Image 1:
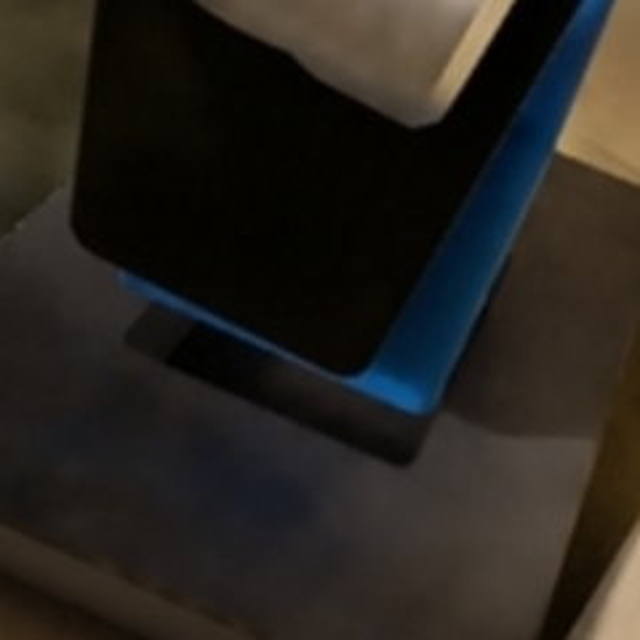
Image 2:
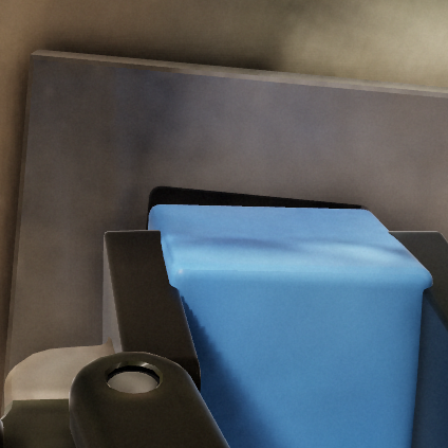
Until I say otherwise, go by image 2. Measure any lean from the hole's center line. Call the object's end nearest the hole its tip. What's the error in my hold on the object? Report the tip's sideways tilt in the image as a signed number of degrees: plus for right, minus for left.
-5°
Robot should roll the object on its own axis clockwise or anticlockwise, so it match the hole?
clockwise
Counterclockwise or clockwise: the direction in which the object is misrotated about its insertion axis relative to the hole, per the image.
counterclockwise
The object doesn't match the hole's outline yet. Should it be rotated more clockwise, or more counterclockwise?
It should be rotated more clockwise.
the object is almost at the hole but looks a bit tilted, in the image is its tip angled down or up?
its tip is angled up.
